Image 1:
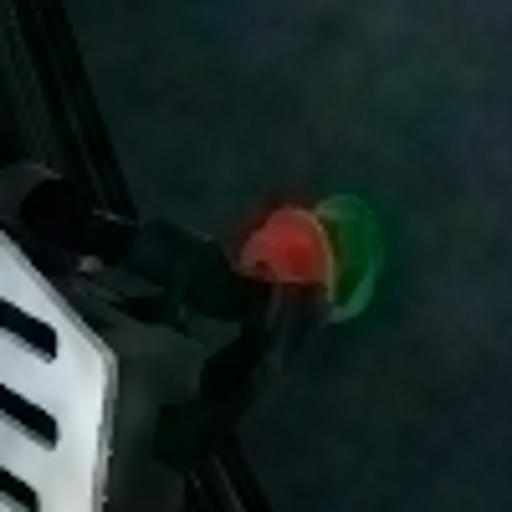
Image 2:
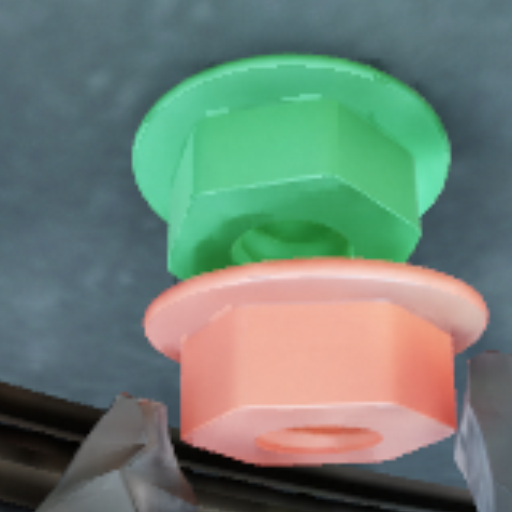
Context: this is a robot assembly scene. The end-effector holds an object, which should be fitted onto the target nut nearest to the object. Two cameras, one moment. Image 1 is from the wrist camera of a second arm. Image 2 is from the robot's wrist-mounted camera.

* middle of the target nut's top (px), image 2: (291, 256)
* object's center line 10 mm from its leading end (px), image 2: (318, 413)

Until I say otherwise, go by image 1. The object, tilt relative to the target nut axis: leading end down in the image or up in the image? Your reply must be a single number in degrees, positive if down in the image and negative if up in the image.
-12

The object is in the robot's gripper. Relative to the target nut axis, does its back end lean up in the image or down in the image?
down
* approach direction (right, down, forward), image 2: [-0.01, -0.66, 0.75]
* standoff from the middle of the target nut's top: 0.6 cm
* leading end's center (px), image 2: (315, 317)
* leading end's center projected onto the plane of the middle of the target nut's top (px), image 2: (314, 267)
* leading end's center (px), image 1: (298, 272)

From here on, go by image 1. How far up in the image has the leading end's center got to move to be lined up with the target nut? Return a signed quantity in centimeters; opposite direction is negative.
0.3

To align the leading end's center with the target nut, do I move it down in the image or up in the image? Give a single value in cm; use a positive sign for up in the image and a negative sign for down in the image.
0.3

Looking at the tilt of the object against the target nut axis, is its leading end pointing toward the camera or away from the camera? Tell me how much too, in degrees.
toward, 5°

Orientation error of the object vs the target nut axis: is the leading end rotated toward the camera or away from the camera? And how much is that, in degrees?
toward, 5°
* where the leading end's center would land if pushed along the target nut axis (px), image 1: (313, 271)

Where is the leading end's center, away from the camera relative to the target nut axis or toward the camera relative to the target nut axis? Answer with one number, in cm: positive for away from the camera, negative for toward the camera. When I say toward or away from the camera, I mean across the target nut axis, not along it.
-0.1

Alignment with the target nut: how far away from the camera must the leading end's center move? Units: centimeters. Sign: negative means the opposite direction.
0.1
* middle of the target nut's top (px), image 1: (310, 260)
